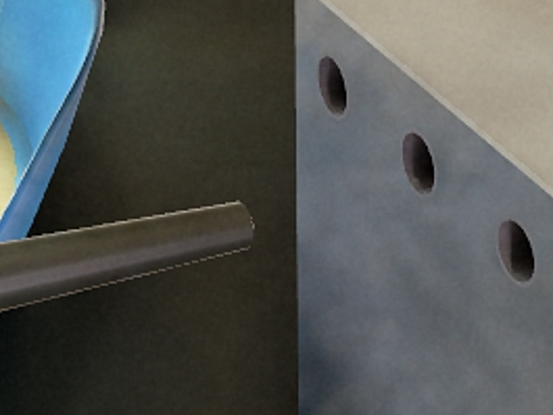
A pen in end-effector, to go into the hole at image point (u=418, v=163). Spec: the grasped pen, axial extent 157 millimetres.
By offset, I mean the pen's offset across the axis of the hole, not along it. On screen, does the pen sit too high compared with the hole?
No
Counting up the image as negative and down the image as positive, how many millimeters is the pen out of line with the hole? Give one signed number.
+1.1 mm
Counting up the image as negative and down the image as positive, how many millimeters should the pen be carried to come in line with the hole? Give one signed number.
-1.1 mm
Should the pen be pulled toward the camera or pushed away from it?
pushed
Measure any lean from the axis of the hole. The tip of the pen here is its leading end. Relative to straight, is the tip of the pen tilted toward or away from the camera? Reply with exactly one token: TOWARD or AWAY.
AWAY
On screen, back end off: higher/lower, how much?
Higher, 4°
